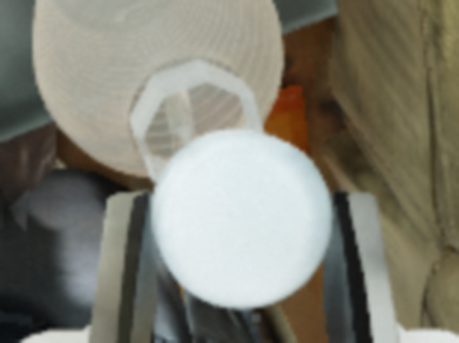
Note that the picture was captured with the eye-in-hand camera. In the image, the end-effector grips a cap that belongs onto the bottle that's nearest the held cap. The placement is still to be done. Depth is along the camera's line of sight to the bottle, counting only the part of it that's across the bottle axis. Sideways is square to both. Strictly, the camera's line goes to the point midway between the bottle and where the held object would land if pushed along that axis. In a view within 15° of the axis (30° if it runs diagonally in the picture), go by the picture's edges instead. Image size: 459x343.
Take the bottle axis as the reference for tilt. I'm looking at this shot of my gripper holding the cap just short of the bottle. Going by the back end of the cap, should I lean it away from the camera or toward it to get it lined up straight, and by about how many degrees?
Away from the camera, 18.1°
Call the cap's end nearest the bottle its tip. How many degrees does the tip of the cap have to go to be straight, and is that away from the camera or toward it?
18.1°, toward the camera
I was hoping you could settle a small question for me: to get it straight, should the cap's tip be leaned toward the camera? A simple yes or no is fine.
Yes
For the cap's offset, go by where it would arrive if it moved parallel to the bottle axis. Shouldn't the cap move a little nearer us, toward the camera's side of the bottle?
Yes
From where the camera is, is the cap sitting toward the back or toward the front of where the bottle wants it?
back
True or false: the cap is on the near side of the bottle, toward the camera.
False
